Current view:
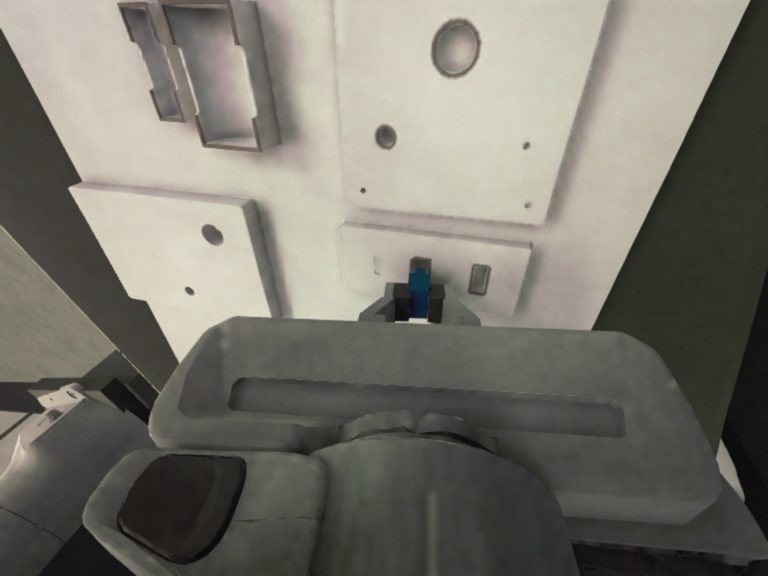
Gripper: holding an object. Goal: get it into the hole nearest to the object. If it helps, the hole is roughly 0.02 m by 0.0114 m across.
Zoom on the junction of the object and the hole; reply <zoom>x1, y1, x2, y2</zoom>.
<zoom>360, 220, 460, 320</zoom>
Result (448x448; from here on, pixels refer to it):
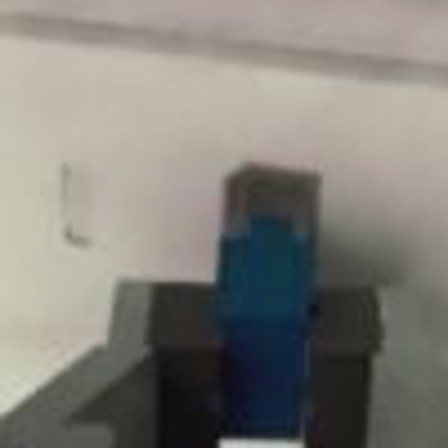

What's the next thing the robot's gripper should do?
Swing the object's tail end 10 deg to the left and 2 deg away from the viewer, pivoting on its leading end. Turn it 3 deg clockwise, as seen from its tail end. Shift the object 1.2 mm to the left and 3.2 mm toward the viewer. Then push it straight in.

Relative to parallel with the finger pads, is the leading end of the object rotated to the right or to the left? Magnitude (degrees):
0 deg

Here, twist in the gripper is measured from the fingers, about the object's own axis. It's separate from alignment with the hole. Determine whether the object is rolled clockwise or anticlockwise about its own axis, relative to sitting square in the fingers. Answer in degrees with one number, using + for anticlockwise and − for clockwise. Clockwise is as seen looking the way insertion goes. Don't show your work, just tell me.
2

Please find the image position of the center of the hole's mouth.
(267, 232)

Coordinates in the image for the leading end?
(265, 265)

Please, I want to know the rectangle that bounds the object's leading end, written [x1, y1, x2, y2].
[237, 216, 293, 312]

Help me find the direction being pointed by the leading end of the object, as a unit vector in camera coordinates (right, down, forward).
[0.10, -0.59, 0.80]

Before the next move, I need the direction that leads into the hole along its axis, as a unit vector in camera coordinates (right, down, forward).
[0.27, -0.57, 0.77]

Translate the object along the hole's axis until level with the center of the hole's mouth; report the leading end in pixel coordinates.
(269, 252)

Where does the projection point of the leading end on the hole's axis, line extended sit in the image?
(263, 245)

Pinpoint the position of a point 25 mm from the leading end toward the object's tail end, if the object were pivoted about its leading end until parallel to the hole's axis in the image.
(228, 371)

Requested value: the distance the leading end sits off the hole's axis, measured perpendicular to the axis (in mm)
3.4 mm
